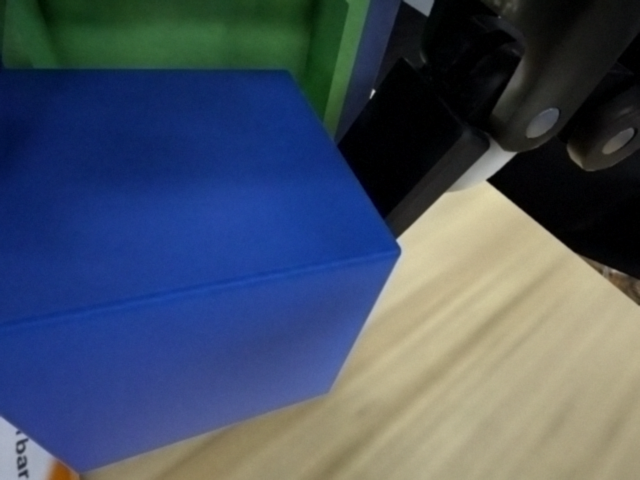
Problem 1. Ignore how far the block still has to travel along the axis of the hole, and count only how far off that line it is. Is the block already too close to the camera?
No
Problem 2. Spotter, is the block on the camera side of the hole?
No
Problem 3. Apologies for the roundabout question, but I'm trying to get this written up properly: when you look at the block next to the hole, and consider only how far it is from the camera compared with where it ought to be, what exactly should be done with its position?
Move it closer to the camera
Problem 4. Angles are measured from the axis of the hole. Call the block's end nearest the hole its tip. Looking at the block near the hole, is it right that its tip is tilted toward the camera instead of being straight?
No
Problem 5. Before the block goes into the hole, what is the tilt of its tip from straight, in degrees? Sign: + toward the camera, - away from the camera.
-4°
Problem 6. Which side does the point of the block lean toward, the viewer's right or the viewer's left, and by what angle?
The viewer's left, 3°
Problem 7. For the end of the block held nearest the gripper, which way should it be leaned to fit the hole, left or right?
left
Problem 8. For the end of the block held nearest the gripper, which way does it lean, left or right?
right
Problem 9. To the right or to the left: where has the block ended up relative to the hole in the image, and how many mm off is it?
To the left, 9 mm
